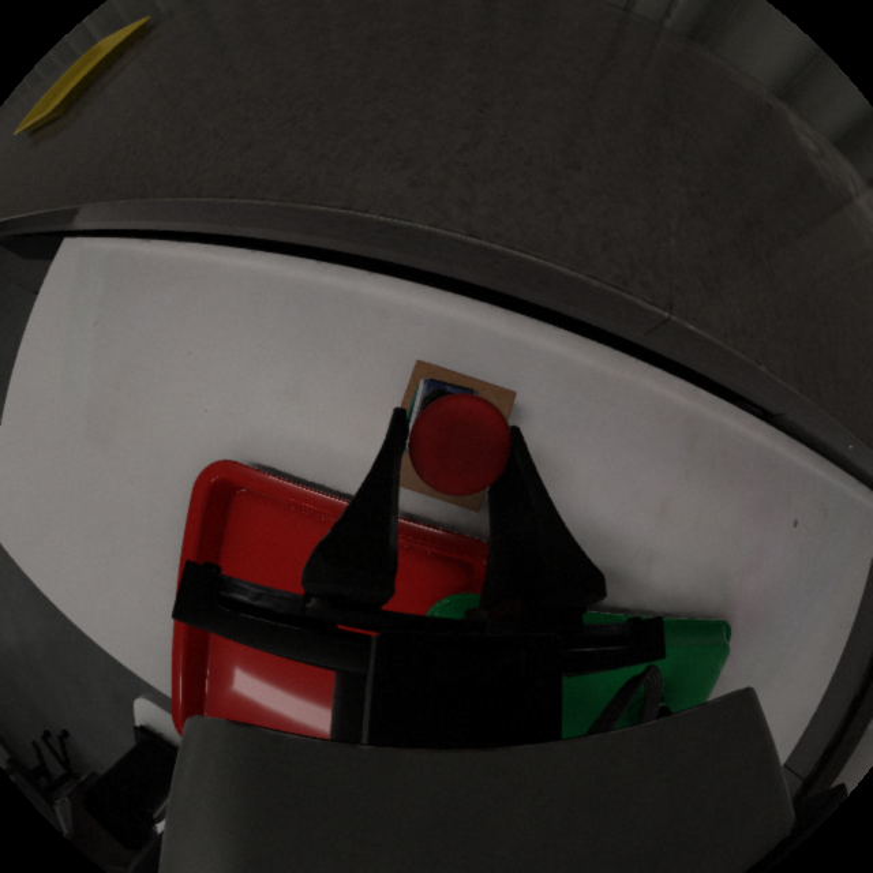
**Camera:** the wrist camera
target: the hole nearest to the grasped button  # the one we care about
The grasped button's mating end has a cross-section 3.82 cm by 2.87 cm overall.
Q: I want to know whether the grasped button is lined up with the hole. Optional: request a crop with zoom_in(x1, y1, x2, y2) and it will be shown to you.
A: zoom_in(340, 310, 530, 500)
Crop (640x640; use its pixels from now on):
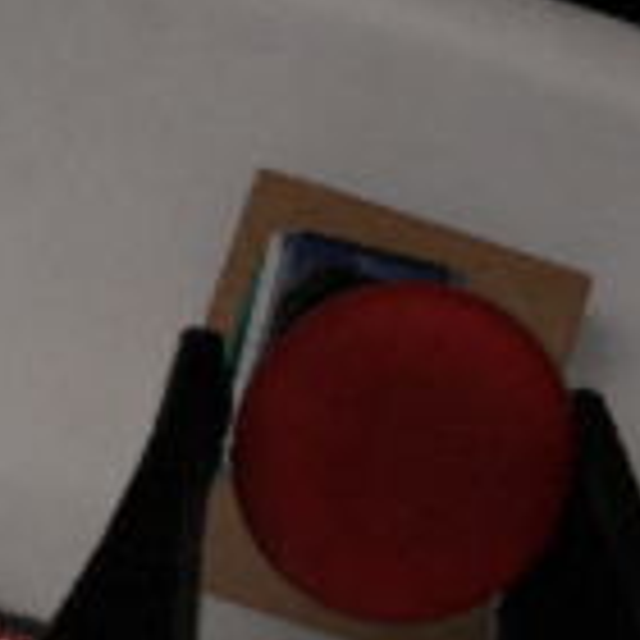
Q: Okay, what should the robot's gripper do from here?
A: Swing the grasped button's rear end 7° to the left and 17° toward the top of the picture, pivoting on its lower end. Twist it 5° clockwise, as seen from its rear end. Move the grasped button 3.6 mm to the left. Then guide it straight in.
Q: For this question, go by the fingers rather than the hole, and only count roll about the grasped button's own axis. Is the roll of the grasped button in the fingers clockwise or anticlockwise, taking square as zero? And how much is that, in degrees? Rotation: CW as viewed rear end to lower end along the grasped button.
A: clockwise, 3°
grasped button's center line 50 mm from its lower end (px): (381, 420)
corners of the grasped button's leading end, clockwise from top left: (270, 234), (440, 276), (388, 471), (221, 435)
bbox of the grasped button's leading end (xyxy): [221, 234, 440, 471]
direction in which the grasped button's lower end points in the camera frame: [-0.12, -0.21, 0.97]
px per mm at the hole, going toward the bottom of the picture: 5.2
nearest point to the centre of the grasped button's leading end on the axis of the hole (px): (308, 352)
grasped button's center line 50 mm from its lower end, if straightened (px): (332, 299)
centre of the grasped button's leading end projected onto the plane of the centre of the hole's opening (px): (330, 382)
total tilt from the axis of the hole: 18°
